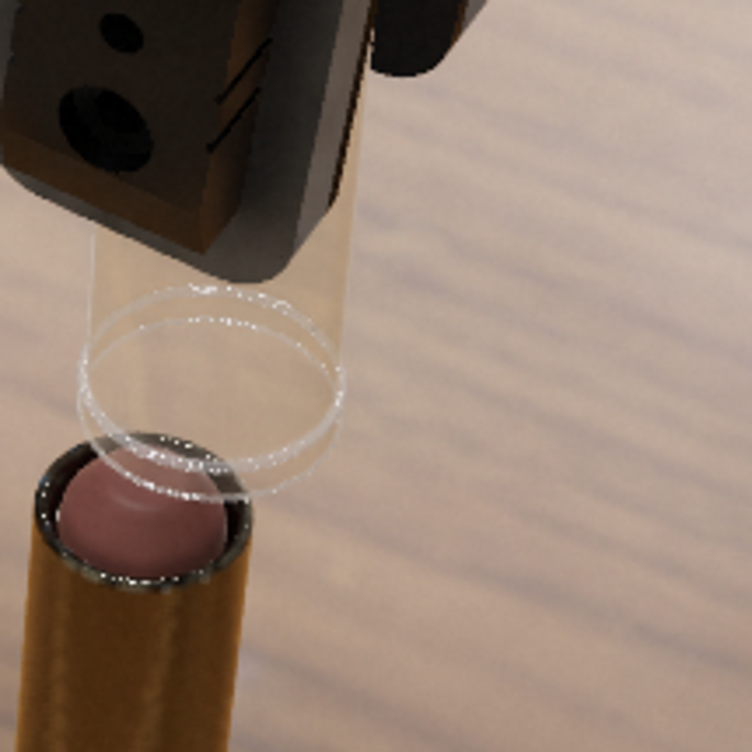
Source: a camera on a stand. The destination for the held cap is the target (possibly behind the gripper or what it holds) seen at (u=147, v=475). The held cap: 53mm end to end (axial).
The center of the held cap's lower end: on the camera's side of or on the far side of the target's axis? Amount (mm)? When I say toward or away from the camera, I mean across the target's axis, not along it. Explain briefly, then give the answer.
Lower end at (209, 409), target at (147, 475)
Gap along the axis ≈ 1.8 mm
Pushed straight on, it lands at (208, 428)
Its miss has a component of 53.0 px away from the camera
Scale that way ≈ 10.34 px/mm
Offset = 53.0 / 10.34 = 5.1 mm
=> Far side, 5.1 mm
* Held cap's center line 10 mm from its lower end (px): (218, 301)
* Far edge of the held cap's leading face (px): (218, 320)
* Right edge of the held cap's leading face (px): (342, 421)
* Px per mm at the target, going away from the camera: 10.4
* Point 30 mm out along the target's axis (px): (179, 144)
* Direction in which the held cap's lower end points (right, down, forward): [-0.06, 0.71, 0.71]
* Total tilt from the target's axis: 1 deg
